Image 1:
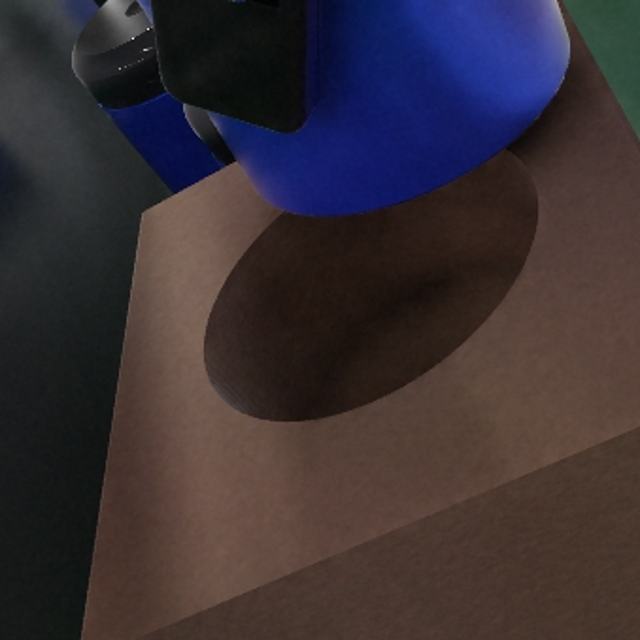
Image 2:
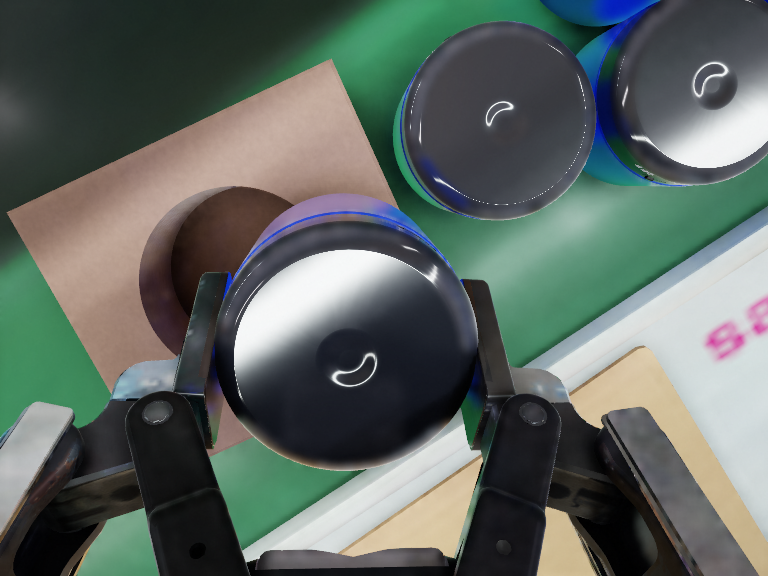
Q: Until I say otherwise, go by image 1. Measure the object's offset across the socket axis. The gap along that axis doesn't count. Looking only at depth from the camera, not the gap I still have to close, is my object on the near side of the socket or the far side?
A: It's on the far side.
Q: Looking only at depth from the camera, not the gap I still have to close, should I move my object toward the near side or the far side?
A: Toward the near side.
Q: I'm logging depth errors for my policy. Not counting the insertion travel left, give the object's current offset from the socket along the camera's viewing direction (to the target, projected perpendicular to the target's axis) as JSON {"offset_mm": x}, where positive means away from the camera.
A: {"offset_mm": 25}
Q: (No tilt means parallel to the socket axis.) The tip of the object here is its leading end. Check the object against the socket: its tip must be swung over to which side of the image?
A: Right
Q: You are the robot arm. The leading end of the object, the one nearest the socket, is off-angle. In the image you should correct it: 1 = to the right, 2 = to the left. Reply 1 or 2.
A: 1
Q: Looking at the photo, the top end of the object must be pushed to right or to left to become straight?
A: left
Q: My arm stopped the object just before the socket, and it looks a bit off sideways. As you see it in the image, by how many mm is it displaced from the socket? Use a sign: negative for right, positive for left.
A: -21 mm
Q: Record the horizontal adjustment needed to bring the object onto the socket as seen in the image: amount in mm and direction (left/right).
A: 21 mm left
